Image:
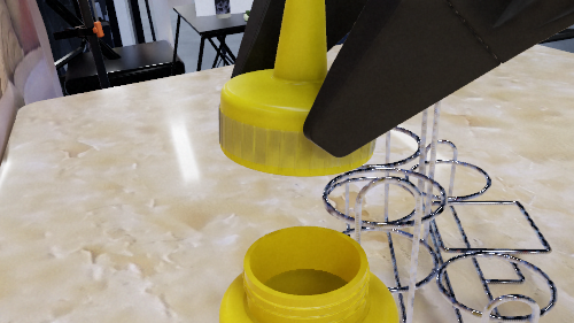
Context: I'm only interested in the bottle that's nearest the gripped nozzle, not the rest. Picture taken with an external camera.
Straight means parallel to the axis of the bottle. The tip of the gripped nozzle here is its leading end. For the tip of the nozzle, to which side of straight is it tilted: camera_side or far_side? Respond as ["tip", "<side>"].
["tip", "camera_side"]
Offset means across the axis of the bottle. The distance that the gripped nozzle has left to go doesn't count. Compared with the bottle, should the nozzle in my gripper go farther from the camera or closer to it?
It should go closer to the camera.
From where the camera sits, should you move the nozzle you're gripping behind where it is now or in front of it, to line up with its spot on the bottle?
In front
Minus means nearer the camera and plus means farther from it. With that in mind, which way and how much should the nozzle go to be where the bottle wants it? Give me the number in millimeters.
-18 mm
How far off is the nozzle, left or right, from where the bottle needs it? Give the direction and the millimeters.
1 mm left
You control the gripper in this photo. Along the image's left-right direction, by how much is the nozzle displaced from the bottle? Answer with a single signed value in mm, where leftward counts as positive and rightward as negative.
+1 mm
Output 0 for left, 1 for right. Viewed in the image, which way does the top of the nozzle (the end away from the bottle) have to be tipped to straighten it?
0
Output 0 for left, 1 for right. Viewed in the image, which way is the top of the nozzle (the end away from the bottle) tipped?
1
